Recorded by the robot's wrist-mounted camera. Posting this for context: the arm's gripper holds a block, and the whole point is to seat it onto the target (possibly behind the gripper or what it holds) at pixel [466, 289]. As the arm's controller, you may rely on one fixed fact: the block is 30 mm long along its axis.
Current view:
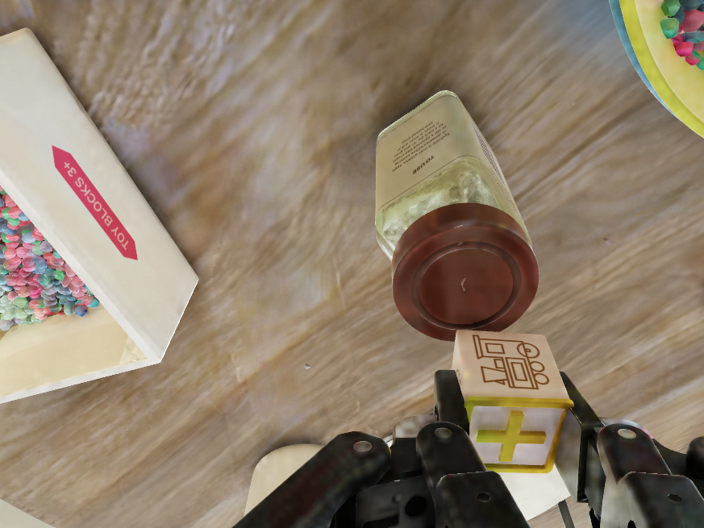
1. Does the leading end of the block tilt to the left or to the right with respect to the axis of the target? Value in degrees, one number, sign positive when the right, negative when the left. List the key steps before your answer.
Leading end at (494, 366)
30 mm back along its center line: (510, 439)
If it were straight, that would be at (513, 445)
The difference has a component of 1.9 px to the left
At about 3.62 px/mm, that's 1.9 / 3.62 = 0.5 mm
Its tail end leans asin(0.5 / 30) = 1° that way, so its leading end points to the right
=> 1
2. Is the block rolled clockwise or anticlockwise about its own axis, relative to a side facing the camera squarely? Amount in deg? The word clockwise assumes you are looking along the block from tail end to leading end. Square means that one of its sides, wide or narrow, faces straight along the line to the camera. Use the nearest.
Clockwise, 17°
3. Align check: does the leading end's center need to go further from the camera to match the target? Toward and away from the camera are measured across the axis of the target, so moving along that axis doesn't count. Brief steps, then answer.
Leading end at (494, 366), target at (466, 289)
Gap along the axis ≈ 4.7 mm
Pushed straight on, it lands at (492, 355)
Its miss has a component of 69.6 px further from the camera
Scale that way ≈ 2.31 px/mm
Offset = 69.6 / 2.31 = 30.1 mm
=> No
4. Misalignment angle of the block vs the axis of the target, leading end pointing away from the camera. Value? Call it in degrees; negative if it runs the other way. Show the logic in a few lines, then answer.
If it were straight, the block would be seen about 48° from end-on
It's seen about 42° from end-on
Its tail end leans 48 - 42 = 6° nearer to the camera, so its leading end points further from the camera
=> 6
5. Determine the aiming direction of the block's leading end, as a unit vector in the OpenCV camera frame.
[-0.01, -0.52, 0.86]
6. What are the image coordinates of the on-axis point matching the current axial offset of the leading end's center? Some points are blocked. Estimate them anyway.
(469, 299)
